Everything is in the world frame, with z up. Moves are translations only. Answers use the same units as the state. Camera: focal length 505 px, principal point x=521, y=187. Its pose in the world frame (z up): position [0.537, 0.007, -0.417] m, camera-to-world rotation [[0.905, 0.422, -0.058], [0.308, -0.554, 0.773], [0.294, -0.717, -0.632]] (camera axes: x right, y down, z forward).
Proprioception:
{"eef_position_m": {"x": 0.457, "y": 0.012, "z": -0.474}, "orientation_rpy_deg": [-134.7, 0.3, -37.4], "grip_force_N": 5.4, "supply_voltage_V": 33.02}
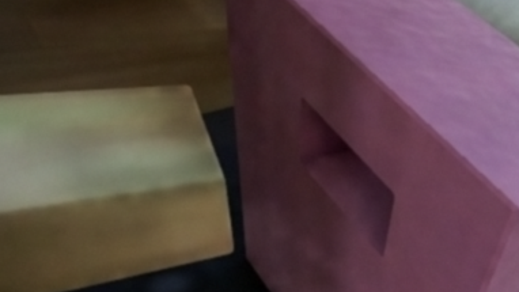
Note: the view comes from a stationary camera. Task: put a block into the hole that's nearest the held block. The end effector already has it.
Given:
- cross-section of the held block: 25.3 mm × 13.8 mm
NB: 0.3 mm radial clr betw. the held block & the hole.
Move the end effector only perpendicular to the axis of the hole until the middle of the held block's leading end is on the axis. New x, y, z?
{"x": 0.467, "y": 0.007, "z": -0.474}
